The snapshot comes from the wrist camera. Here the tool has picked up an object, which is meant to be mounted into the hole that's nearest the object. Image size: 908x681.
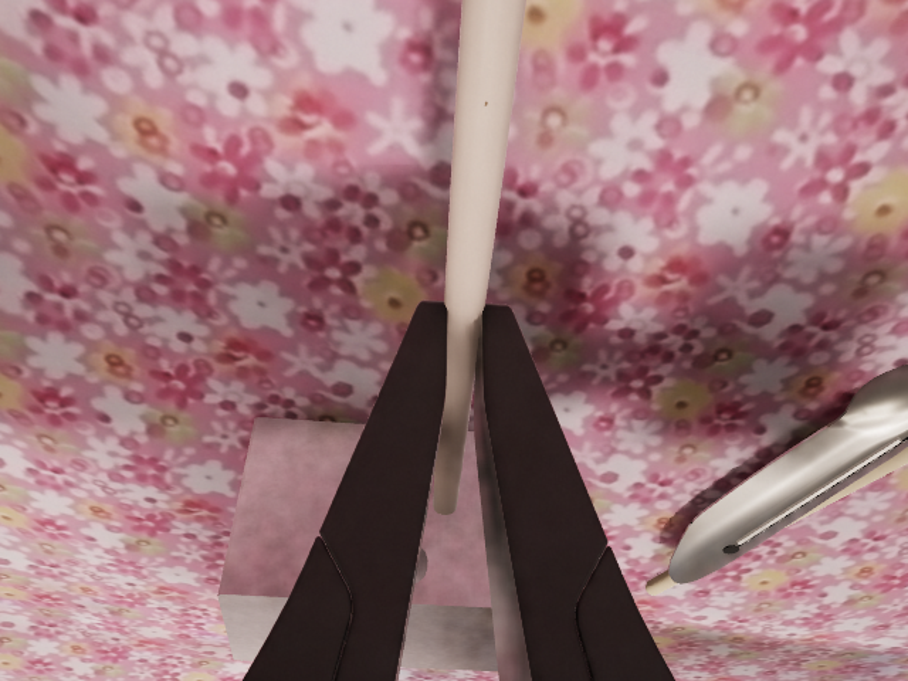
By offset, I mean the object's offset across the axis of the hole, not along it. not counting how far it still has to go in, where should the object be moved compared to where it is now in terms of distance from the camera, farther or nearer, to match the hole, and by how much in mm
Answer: nearer, 1.4 mm

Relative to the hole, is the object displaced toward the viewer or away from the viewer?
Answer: Away from the viewer

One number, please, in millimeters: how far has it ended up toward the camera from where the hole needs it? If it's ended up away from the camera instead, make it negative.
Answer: -1.4 mm

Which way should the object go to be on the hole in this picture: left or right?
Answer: left

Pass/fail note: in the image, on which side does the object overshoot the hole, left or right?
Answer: Right

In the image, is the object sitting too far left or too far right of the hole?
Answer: Right

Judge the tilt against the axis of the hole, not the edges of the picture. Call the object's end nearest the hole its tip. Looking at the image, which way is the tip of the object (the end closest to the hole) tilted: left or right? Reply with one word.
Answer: right

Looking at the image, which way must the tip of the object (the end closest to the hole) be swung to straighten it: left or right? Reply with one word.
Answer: left
